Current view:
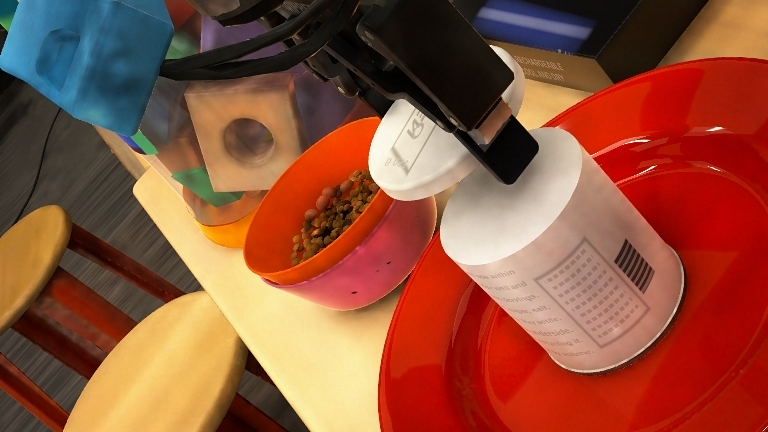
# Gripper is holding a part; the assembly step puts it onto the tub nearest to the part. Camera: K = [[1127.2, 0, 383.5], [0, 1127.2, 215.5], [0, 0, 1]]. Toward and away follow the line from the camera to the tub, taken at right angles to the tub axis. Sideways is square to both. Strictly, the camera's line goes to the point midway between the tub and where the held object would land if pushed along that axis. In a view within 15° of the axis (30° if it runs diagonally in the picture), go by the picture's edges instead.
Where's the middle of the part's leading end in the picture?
[449, 127]
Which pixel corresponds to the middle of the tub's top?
[508, 193]
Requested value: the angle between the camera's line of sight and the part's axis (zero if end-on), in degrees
61°
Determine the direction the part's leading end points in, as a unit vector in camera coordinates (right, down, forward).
[0.64, 0.58, 0.50]
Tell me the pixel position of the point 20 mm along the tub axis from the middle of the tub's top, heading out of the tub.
[480, 164]
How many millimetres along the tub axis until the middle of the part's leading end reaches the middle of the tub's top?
29 mm
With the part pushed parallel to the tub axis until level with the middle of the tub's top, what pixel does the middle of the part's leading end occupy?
[489, 169]
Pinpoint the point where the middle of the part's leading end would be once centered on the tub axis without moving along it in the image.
[467, 150]
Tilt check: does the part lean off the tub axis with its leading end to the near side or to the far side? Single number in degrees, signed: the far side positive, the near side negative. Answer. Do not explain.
1
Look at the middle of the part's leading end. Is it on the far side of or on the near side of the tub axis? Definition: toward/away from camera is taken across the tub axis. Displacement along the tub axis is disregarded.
Far side
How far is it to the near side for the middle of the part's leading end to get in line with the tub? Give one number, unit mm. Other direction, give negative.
25
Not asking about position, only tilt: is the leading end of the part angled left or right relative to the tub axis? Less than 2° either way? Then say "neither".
neither
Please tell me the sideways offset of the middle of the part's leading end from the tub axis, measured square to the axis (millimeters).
25 mm
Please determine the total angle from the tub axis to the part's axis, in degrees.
1°
